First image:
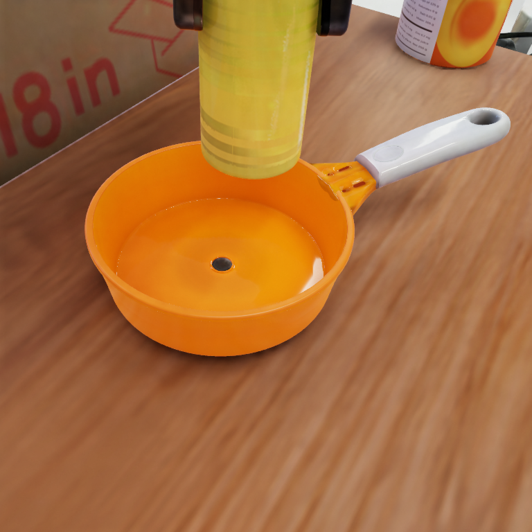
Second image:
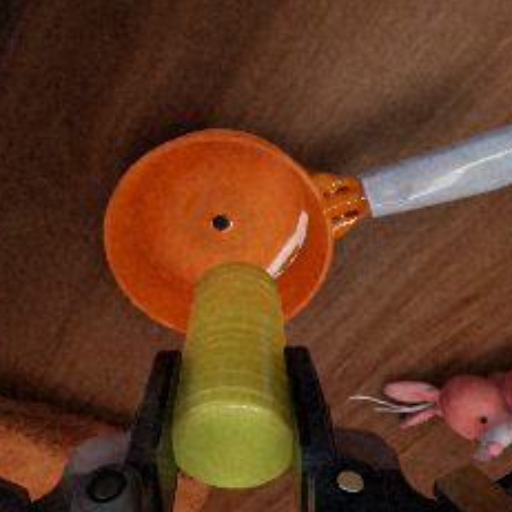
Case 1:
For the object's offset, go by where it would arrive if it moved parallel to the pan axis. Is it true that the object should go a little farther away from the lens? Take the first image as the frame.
Yes

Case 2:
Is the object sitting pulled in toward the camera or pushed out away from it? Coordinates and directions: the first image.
Pulled in toward the camera, 3.5 mm.

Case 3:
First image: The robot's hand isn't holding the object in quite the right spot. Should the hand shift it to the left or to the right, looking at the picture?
It should shift it to the left.

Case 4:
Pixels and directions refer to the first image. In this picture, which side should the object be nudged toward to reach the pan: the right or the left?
It should be nudged toward the left.

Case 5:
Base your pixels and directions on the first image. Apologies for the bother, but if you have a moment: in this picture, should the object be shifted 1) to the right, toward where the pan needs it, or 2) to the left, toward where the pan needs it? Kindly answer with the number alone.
2
